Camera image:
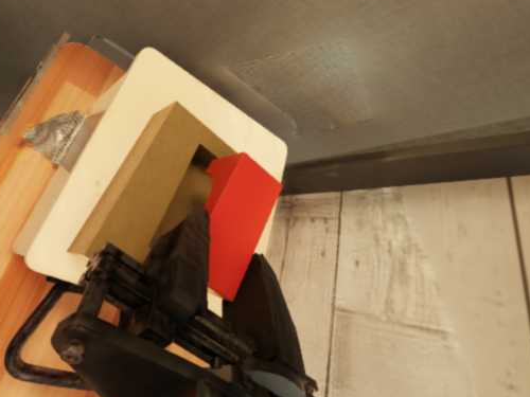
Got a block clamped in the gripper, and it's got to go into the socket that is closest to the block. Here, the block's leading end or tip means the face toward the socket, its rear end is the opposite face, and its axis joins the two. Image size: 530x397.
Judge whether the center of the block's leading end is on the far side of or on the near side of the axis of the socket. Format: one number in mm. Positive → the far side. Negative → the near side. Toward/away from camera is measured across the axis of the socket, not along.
-1.4
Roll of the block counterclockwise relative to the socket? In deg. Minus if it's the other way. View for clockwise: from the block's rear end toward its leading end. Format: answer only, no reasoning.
-3
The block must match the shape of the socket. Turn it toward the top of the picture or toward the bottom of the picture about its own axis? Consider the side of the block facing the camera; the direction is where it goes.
down
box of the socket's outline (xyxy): [147, 143, 236, 275]
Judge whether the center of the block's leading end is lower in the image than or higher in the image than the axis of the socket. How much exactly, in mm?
8.4 mm lower
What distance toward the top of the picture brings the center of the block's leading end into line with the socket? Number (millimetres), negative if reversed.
8.4
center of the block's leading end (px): [205, 220]
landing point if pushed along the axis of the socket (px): [196, 221]
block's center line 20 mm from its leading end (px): [226, 221]
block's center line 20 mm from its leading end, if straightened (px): [230, 220]
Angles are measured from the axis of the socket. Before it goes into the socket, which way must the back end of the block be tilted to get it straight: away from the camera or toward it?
The back end must be tilted 6° away from the camera.
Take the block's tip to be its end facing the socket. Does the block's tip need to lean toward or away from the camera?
It needs to lean toward the camera.
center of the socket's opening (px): [197, 205]
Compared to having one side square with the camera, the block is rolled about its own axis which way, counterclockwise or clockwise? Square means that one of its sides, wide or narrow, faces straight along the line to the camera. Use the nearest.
clockwise
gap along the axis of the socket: 8.1 mm
